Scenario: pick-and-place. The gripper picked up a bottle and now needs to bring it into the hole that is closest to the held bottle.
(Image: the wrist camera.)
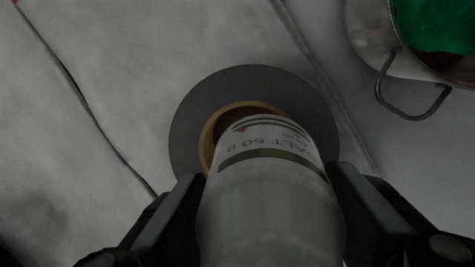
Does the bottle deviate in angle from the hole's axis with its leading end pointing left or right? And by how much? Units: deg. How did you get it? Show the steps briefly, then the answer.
Leading end at (266, 162)
50 mm back along its center line: (269, 236)
If it were straight, that would be at (268, 228)
The difference has a component of 2.0 px right
At about 3.89 px/mm, that's 2.0 / 3.89 = 0.5 mm
Its tail end leans asin(0.5 / 50) = 1° that way, so its leading end points left
So: Left, 1 deg
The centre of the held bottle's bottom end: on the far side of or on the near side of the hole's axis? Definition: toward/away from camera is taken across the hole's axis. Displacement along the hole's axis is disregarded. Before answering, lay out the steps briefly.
Leading end at (266, 162), hole at (251, 152)
Gap along the axis ≈ 21.1 mm
Pushed straight in, it lands at (265, 148)
Its miss has a component of 4.5 px to the near side
Scale that way ≈ 1.85 px/mm
Offset = 4.5 / 1.85 = 2.4 mm
So: Near side
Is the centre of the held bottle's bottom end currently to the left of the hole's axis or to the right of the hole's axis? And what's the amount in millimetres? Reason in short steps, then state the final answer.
Leading end at (266, 162), hole at (251, 152)
Gap along the axis ≈ 21.1 mm
Pushed straight in, it lands at (265, 148)
Its miss has a component of 14.1 px right
Scale that way ≈ 1.94 px/mm
Offset = 14.1 / 1.94 = 7.3 mm
So: Right, 7.3 mm
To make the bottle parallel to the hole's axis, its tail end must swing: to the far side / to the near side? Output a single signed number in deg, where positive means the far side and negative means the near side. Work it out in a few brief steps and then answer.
Leading end at (266, 162)
50 mm back along its center line: (269, 236)
If it were straight, that would be at (268, 228)
The difference has a component of 8.5 px to the far side
At about 3.41 px/mm, that's 8.5 / 3.41 = 2.5 mm
Its tail end leans asin(2.5 / 50) = 3° that way, so its leading end points to the near side
So: -3
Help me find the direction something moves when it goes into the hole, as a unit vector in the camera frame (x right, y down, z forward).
[0.09, -0.23, 0.97]
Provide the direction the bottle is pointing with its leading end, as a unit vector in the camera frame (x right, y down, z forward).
[0.08, -0.28, 0.96]
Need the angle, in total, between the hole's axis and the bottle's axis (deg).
3 deg
